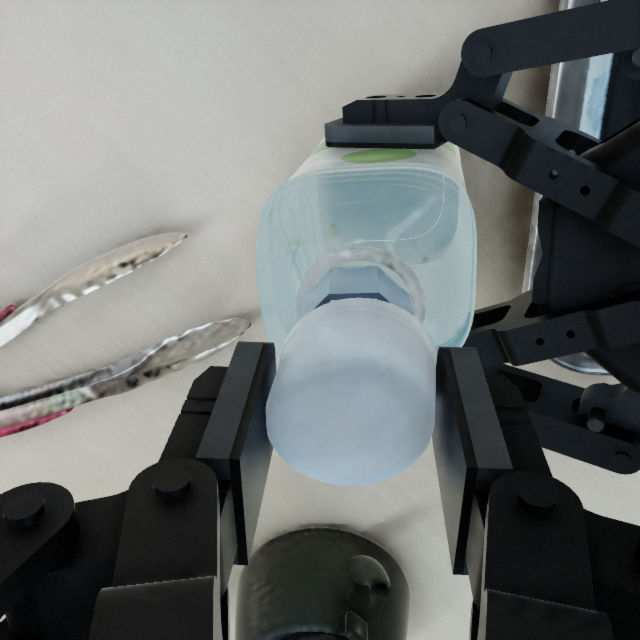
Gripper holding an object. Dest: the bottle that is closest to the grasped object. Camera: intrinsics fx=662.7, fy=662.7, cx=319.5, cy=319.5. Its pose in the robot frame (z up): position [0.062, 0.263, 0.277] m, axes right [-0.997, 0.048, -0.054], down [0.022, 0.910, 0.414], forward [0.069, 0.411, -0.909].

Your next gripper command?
Tilt the object's rear end 8.2° to the near side, pivoting on its leading end. Then push it straight on.

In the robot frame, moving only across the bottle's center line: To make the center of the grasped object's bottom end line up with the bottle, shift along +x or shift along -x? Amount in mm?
0.6 mm +x

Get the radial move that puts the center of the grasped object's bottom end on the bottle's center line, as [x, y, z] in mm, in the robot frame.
[0.6, 0.3, 0.0]

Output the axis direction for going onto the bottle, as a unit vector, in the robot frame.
[0.00, 0.00, -1.00]

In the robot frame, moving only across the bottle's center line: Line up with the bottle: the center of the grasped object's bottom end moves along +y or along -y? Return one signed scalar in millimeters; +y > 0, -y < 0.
0.3

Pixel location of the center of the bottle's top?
x=356, y=347

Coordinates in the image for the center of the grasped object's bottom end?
x=358, y=363

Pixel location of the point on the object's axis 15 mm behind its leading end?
x=358, y=410

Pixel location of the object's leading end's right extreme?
x=436, y=364

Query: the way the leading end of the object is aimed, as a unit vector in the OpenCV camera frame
[0.06, -0.54, 0.84]

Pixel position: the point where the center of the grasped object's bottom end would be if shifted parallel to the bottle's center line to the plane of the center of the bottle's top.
x=358, y=346

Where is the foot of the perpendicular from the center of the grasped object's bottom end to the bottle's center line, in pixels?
x=356, y=364

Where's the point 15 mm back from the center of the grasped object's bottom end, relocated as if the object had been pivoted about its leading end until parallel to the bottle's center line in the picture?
x=358, y=400

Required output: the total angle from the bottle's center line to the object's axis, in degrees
8.2
